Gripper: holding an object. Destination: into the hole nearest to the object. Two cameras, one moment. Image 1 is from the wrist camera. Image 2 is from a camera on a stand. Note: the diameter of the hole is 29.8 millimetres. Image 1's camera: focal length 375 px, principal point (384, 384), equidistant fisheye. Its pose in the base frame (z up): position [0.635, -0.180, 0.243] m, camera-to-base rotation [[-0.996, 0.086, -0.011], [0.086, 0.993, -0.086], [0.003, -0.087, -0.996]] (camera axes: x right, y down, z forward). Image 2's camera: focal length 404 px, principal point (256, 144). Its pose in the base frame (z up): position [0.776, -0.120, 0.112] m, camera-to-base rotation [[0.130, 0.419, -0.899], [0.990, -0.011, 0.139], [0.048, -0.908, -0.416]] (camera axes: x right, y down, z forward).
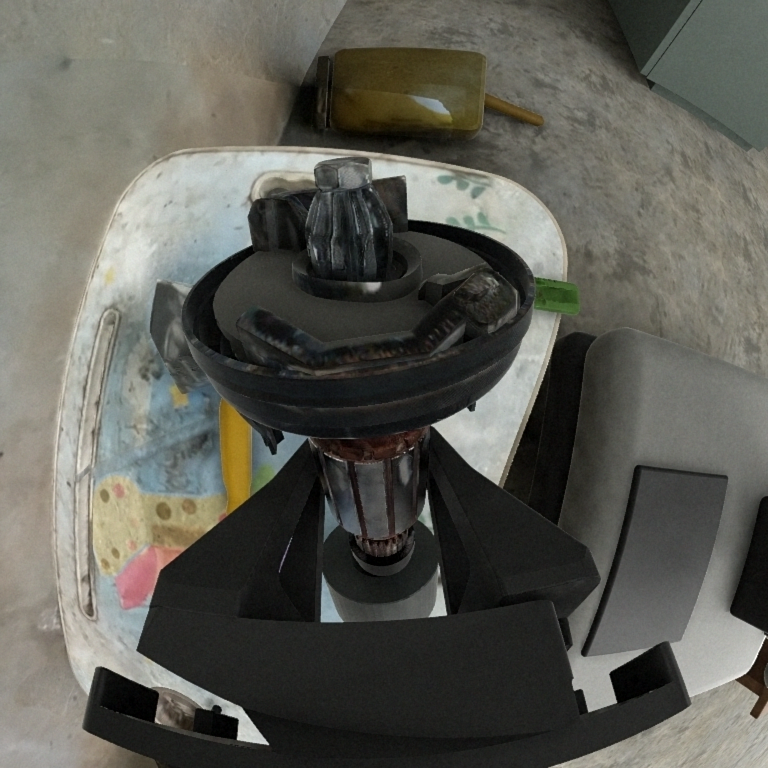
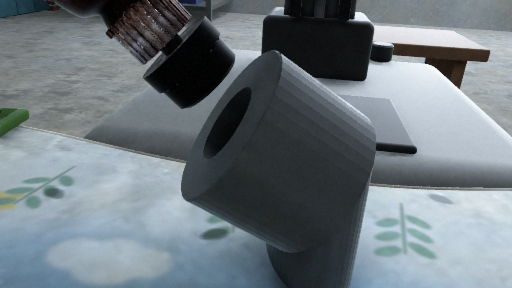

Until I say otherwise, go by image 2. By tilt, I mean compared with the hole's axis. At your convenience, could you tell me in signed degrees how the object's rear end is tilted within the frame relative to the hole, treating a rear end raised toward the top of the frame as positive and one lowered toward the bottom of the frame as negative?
+12.0°

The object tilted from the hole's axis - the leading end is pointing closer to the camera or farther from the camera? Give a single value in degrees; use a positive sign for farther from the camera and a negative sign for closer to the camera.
2.5
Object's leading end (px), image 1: (383, 551)
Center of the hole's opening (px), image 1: (379, 553)
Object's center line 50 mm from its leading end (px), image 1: (377, 496)
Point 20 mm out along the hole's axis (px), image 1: (375, 529)
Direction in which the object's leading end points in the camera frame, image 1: [0.05, 0.75, 0.65]
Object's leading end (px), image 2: (209, 83)
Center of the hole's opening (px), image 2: (226, 122)
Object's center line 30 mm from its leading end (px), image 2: (142, 16)
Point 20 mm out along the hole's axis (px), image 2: (177, 92)
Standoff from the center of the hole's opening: 1.2 cm
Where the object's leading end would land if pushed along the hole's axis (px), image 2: (238, 102)
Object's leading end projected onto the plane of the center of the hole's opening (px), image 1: (385, 565)

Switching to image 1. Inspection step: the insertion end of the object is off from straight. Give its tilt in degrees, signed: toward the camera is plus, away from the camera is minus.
-12.2°
